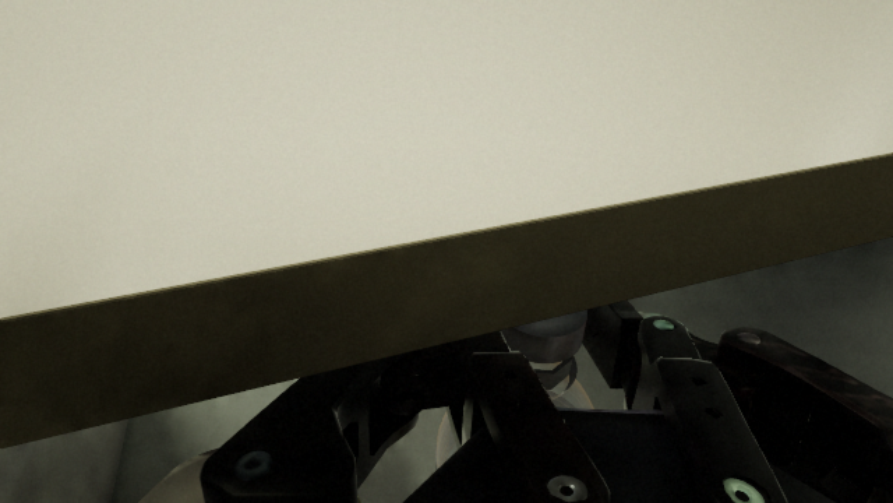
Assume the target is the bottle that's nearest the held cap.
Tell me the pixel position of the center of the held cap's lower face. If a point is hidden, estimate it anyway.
[538, 332]
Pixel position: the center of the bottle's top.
[537, 346]
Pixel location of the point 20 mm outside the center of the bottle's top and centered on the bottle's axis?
[544, 300]
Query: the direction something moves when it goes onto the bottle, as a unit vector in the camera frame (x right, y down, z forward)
[0.00, 0.79, 0.62]
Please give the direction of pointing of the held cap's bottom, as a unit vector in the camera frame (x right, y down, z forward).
[0.00, 0.83, 0.56]
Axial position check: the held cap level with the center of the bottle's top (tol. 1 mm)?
Yes
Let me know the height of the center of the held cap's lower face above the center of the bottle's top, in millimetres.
1.0
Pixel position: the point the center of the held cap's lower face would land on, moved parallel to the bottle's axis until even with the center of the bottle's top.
[538, 334]
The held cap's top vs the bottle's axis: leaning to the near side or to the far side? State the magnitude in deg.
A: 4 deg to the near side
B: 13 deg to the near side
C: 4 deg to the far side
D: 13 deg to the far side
C
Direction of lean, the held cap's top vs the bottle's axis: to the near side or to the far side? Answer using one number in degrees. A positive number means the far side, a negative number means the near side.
4
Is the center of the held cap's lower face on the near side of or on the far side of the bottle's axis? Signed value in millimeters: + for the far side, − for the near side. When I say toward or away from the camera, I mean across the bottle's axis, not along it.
5.2
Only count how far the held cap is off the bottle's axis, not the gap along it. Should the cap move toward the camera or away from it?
toward
